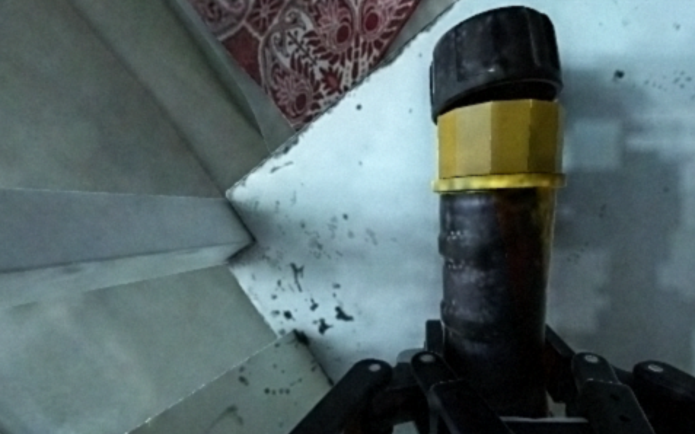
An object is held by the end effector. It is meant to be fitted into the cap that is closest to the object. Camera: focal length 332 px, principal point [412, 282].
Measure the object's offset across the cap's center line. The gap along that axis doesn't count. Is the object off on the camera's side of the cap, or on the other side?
the camera's side
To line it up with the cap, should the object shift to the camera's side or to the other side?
the other side
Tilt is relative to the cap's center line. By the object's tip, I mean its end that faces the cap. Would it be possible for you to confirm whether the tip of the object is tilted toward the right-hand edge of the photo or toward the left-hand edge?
It is tilted toward the right-hand edge.
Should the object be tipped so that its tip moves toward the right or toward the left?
Its tip should move toward the left.
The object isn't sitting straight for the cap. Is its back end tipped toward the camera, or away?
Away
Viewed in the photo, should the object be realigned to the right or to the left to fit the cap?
Left
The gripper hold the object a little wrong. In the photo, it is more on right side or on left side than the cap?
Right side
